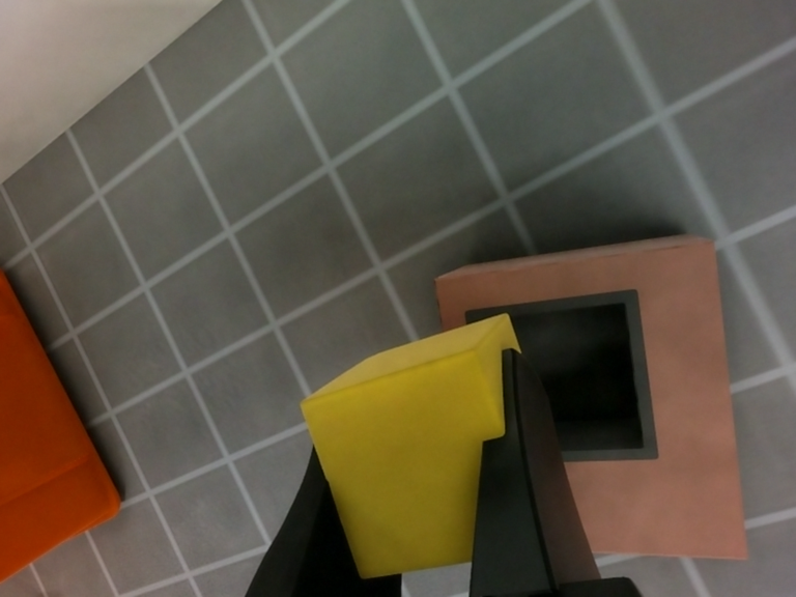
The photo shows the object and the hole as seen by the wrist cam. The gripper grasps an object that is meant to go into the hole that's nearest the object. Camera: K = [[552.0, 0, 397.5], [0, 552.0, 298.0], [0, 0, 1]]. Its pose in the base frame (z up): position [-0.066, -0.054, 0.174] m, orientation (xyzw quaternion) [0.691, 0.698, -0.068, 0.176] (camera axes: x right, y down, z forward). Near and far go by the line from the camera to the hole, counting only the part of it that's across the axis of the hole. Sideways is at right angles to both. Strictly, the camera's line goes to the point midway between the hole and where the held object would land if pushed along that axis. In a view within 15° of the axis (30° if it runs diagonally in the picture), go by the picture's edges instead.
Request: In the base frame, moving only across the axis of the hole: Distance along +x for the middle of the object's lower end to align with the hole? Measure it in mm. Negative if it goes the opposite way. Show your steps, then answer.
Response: Move right ≈ 17.4 mm, along [0.39, 0.92, 0.00]
Move farther from the camera ≈ -9.7 mm, along [0.92, -0.39, 0.00]
x: 17.4 × 0.39 + -9.7 × 0.92 = -2.1 mm
So: -2.1
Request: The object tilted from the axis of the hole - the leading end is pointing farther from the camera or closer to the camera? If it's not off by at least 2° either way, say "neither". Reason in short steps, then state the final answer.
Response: If it were straight, the object would be seen about 24° from end-on
It's seen about 24° from end-on
Its rear end leans 24 - 24 = 0°
So: neither
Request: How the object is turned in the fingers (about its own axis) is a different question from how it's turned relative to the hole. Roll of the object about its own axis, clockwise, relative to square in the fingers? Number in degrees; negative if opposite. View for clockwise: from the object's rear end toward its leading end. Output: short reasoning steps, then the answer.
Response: Across its leading end, its midline runs from (435, 334) to (485, 478)
Square in the fingers, that would run from (435, 334) to (486, 478)
So it's rolled about 0°
So: 0
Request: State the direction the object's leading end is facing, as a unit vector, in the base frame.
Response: [0.00, 0.01, -1.00]
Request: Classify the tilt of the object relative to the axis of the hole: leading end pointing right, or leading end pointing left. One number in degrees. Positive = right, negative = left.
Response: 1
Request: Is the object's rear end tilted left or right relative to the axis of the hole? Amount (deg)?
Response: 1° left
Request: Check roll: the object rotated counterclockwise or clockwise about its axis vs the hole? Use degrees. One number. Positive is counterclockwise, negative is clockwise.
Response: 11
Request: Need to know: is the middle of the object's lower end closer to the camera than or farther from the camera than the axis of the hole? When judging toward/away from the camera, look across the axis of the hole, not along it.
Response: farther
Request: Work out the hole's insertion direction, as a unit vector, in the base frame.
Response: [0.00, 0.00, -1.00]
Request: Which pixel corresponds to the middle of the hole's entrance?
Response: (557, 382)
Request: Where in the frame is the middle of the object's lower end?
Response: (460, 406)
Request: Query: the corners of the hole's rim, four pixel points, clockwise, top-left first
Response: (475, 318), (626, 302), (644, 450), (496, 453)
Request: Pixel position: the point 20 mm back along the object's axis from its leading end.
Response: (435, 440)
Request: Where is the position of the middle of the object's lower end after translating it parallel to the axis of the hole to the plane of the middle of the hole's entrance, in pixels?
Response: (476, 383)
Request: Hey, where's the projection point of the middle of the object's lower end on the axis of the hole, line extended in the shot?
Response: (551, 406)
